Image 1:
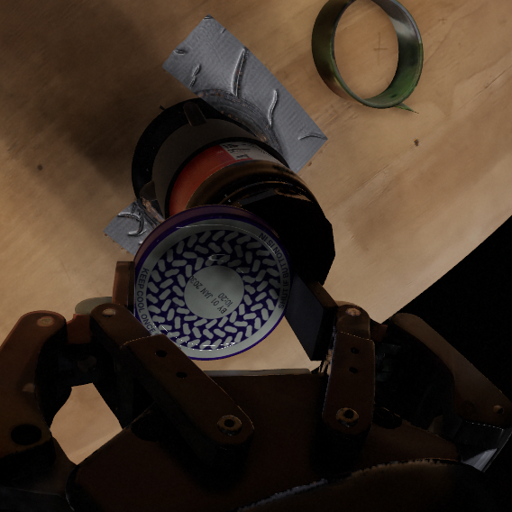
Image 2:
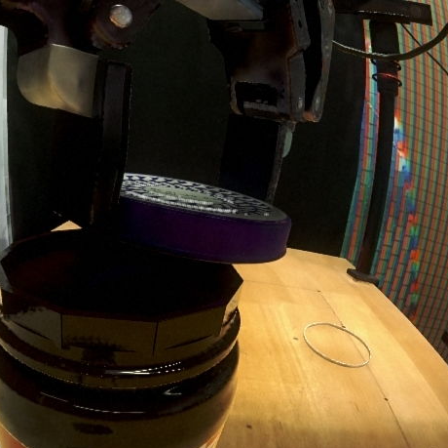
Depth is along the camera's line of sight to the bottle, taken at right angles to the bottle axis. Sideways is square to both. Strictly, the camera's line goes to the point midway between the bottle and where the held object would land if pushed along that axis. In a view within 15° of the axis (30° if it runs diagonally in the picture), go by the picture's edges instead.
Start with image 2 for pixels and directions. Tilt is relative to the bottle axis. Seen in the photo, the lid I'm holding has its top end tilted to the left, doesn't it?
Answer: No
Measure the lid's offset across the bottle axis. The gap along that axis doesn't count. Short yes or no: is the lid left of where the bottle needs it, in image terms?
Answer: No
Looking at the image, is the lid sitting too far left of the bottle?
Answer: No
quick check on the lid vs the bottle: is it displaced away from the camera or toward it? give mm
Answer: away from the camera, 24.4 mm
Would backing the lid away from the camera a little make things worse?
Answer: Yes
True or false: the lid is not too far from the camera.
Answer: False
